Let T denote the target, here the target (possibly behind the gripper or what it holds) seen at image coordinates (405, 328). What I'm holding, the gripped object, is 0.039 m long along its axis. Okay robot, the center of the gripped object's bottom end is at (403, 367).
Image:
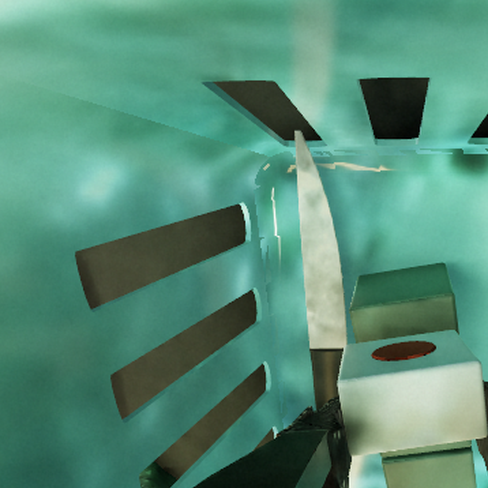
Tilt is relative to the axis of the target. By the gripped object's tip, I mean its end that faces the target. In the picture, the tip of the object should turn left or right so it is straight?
right
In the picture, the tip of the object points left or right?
left
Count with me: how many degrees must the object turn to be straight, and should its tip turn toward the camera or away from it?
11 degrees, toward the camera.
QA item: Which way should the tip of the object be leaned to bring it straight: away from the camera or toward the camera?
The tip should be leaned 11° toward the camera.
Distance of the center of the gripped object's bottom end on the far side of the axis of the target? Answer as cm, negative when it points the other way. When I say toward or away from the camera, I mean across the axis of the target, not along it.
0.7
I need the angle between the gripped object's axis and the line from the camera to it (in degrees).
16°
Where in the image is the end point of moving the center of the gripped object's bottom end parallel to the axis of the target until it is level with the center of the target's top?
(403, 345)
